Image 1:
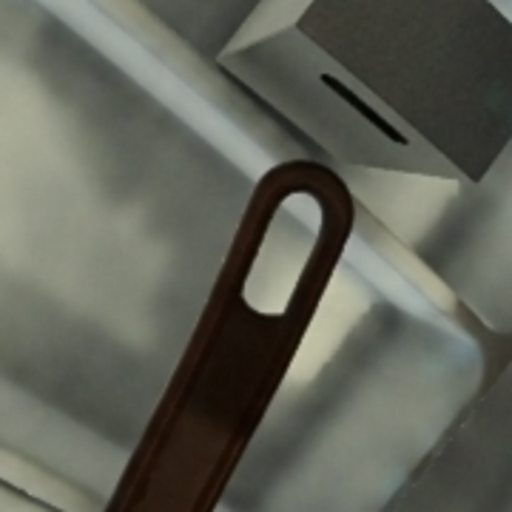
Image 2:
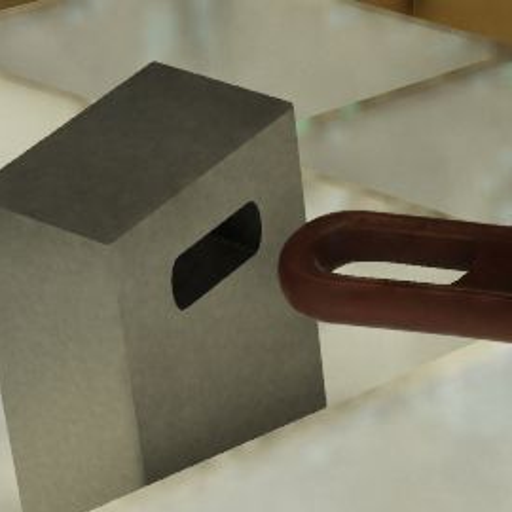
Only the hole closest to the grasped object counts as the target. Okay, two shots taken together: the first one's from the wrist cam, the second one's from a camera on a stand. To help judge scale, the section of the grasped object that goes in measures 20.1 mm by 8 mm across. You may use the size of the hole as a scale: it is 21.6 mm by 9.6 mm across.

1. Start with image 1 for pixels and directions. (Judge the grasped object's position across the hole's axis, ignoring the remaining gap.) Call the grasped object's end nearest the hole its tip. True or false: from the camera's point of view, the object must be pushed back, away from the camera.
True

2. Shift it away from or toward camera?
Away

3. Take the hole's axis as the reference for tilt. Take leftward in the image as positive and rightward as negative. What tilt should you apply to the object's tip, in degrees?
-13°
